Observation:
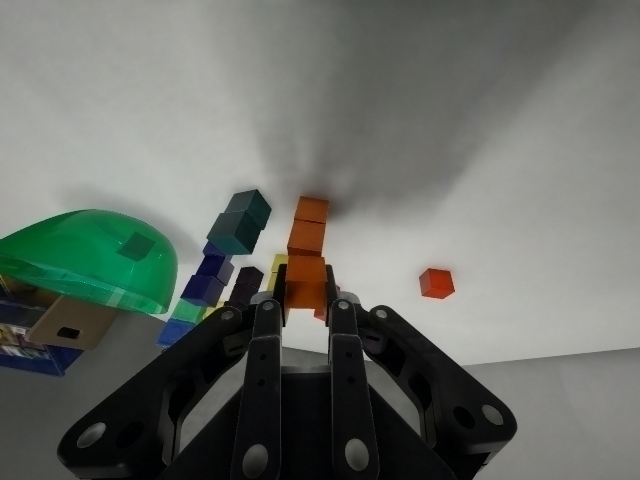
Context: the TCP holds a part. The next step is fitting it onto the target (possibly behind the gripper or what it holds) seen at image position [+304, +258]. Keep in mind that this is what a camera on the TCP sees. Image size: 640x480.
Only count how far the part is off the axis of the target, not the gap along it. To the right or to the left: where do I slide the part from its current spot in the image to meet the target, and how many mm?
To the left, 3 mm
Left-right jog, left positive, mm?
3 mm
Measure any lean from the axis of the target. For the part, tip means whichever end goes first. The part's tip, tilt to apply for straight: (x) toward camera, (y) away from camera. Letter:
x
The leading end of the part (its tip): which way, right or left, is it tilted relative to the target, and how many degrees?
Left, 7°
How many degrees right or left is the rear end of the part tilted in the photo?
7° right.
